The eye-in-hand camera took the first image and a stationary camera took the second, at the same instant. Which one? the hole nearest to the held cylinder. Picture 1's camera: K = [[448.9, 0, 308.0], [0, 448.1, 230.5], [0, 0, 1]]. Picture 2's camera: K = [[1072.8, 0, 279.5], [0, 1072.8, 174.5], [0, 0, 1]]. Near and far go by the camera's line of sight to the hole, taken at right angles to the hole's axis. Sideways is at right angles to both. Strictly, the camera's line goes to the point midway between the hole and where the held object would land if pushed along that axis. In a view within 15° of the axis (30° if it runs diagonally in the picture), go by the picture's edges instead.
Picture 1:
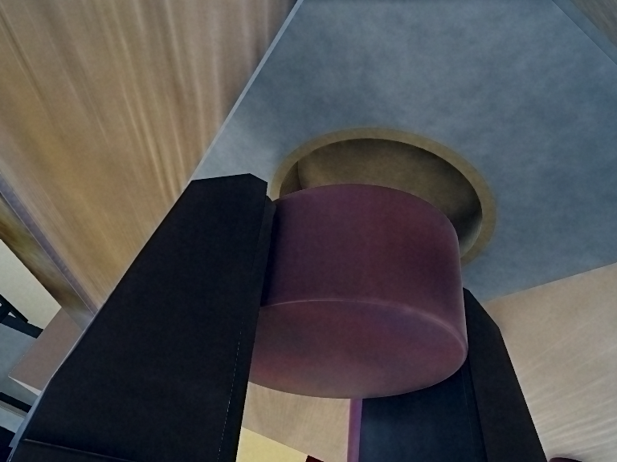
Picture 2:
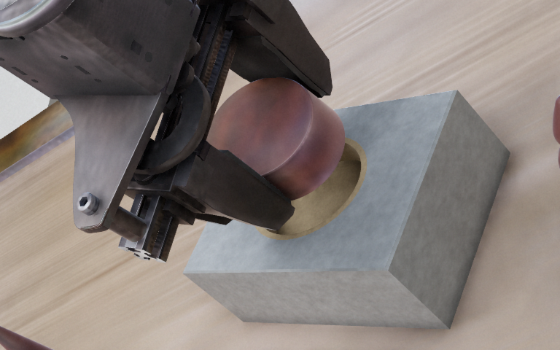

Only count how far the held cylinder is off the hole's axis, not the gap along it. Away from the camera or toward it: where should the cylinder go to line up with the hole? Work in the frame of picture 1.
Away from it
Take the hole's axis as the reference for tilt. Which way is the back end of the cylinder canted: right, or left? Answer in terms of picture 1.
It's canted right.
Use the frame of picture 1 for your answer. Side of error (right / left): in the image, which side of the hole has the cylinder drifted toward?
Left
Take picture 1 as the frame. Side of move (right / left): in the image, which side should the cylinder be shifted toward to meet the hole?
Right
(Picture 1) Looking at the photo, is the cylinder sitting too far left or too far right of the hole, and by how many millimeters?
Too far left, 2.8 mm
